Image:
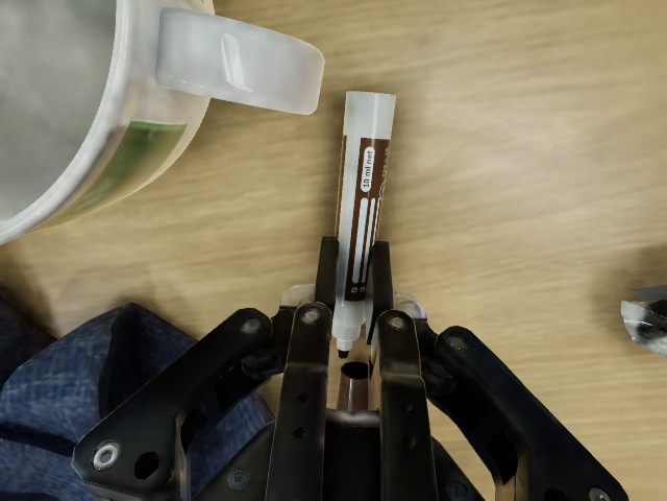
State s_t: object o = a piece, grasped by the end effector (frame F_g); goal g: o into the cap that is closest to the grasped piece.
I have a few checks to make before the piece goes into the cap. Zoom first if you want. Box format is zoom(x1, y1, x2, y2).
zoom(290, 280, 400, 390)
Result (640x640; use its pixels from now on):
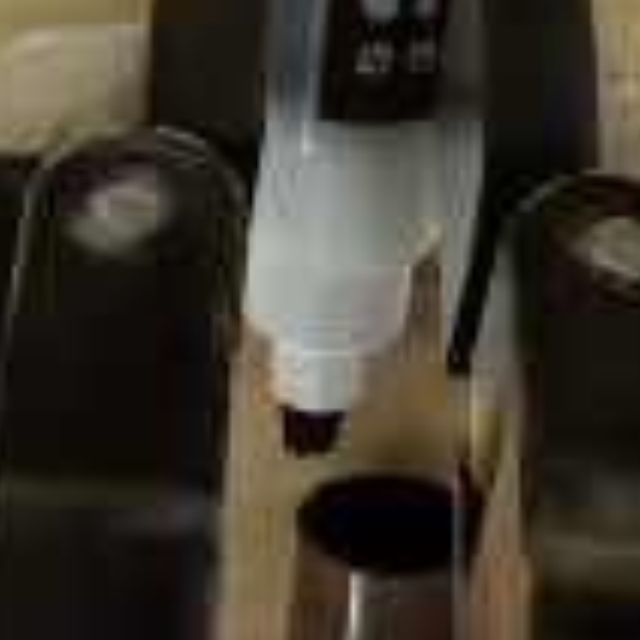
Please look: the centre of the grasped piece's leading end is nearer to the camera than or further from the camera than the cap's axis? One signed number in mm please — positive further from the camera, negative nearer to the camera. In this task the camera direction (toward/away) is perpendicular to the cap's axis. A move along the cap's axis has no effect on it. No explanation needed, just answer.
0.3
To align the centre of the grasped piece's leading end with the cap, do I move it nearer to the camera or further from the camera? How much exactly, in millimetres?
nearer, 0.3 mm
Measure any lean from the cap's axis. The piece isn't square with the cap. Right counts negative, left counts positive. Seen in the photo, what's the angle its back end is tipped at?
-3°
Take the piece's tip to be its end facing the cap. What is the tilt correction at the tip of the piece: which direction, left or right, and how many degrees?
Right, 3°
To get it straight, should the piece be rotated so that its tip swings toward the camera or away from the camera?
Toward the camera
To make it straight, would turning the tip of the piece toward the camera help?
Yes
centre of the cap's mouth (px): (391, 521)
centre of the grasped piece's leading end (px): (311, 460)
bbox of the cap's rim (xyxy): [302, 474, 480, 572]
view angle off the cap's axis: 58 deg
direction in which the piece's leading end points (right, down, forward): [-0.09, 0.95, 0.31]
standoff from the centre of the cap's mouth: 4.8 mm
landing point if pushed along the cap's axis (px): (308, 514)
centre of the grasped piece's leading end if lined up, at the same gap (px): (394, 467)
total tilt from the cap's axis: 4 deg
